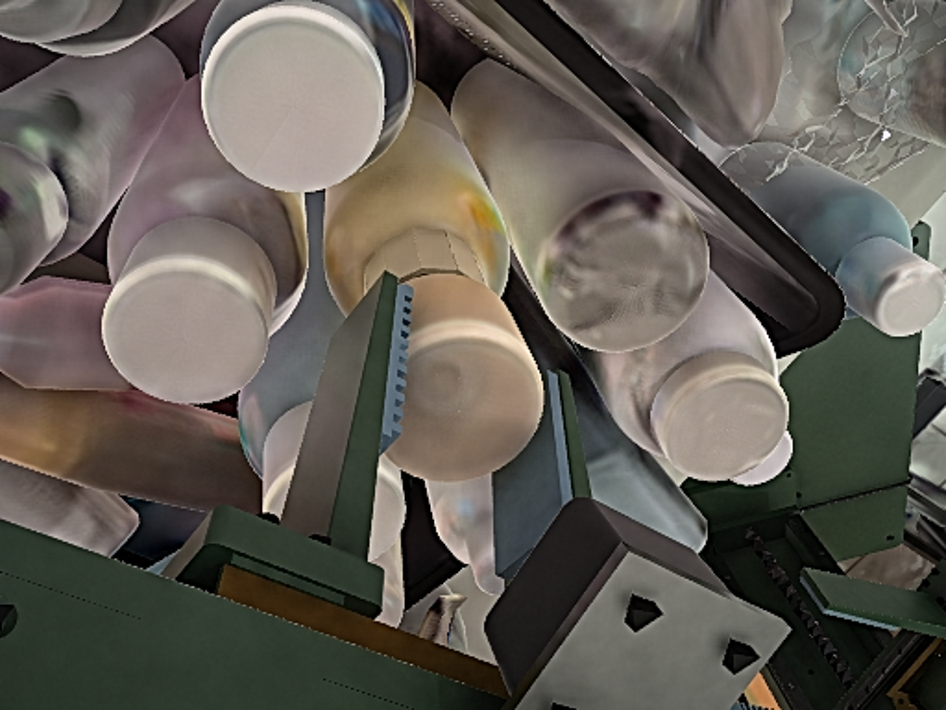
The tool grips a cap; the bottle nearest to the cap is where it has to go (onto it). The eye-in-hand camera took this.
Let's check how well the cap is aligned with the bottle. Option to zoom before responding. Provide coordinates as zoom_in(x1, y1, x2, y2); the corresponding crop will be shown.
zoom_in(250, 200, 510, 460)
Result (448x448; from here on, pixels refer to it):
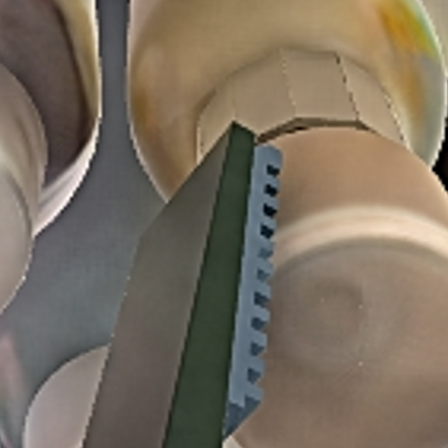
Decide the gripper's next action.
Swing the cap's tail end 3 deg left, pivoting on its leading end. Move the cap 3.3 mm closer to the camera. Then slide it straight on.
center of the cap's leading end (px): [324, 254]
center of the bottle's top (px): [317, 224]
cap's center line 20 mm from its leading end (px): [346, 319]
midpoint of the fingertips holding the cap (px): [348, 275]
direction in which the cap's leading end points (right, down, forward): [-0.18, -0.43, 0.88]
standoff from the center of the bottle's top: 3.2 mm
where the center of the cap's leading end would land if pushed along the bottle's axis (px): [322, 244]
